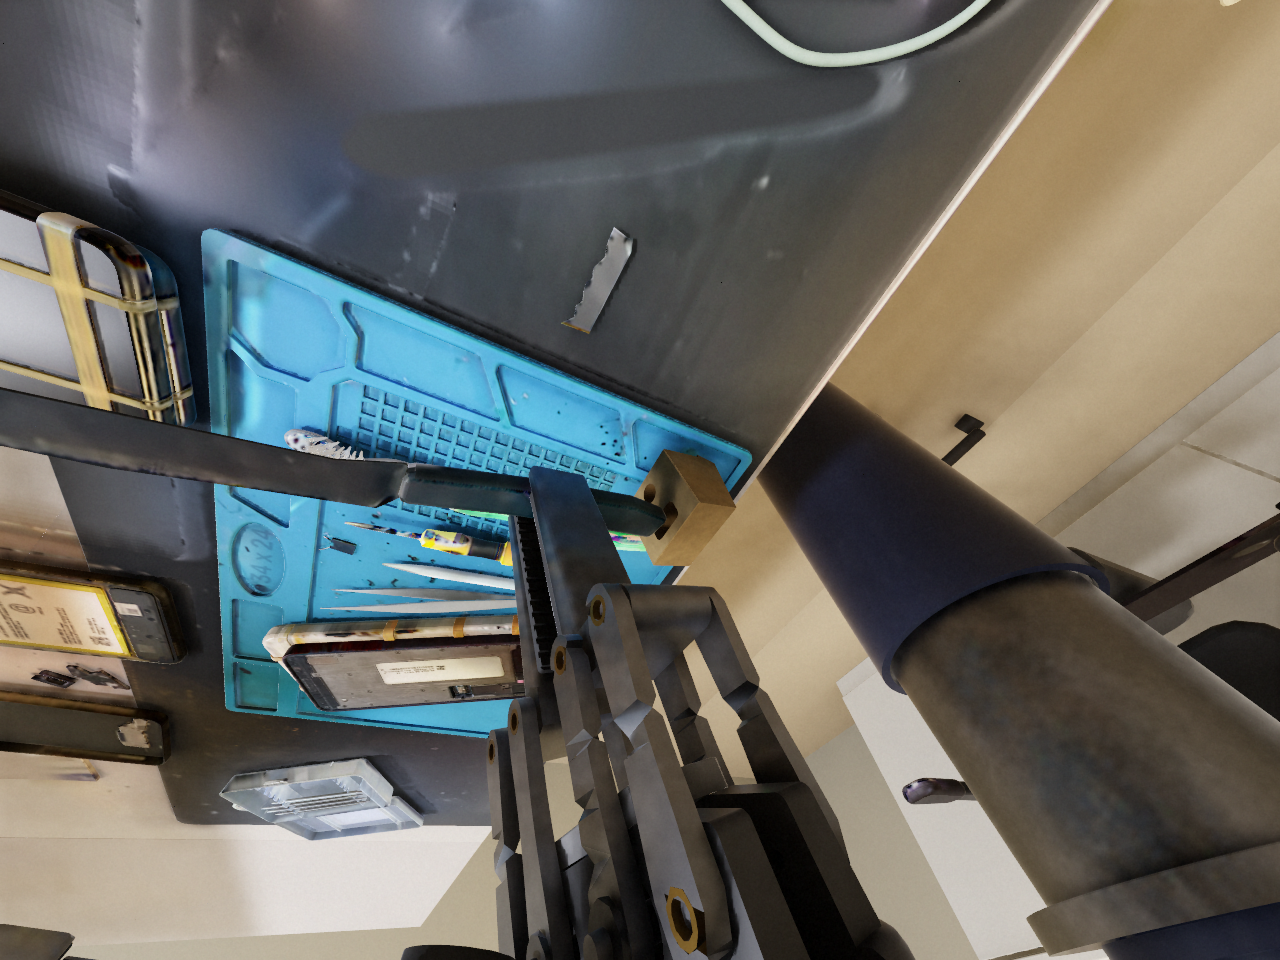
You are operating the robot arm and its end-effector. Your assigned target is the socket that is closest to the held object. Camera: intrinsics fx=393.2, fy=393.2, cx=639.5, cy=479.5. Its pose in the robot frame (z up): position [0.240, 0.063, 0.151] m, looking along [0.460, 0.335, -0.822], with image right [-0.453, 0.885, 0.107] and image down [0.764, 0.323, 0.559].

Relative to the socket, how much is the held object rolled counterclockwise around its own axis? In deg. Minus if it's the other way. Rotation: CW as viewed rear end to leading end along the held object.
-2.4
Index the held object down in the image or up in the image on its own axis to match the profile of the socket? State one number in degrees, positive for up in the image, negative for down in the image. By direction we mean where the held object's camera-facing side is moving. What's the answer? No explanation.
2.4
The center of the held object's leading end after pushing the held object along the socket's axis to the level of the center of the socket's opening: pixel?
(667, 521)
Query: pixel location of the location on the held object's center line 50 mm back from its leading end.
(557, 503)
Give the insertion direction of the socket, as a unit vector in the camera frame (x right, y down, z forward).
[0.81, 0.14, 0.57]
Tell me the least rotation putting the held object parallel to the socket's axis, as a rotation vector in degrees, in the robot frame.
[-3, 0, 1]
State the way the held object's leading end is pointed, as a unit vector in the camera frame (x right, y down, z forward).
[0.83, 0.19, 0.53]
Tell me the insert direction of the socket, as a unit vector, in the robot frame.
[0.00, 0.95, -0.30]
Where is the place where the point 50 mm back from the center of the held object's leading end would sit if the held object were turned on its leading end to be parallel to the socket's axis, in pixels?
(558, 510)
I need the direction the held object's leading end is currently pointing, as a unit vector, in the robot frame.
[0.01, 0.97, -0.24]
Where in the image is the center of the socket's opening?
(664, 520)
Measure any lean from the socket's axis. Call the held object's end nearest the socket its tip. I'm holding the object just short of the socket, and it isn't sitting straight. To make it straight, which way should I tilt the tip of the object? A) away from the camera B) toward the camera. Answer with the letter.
A
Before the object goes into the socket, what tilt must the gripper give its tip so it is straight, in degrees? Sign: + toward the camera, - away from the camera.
-2.0°
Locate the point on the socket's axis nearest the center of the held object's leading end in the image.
(658, 520)
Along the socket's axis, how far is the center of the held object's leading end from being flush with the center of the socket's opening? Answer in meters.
0.004 m
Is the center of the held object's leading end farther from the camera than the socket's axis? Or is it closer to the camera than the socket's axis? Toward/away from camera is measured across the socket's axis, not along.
Closer
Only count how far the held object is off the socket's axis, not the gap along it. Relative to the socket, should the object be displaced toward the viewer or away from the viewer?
Away from the viewer
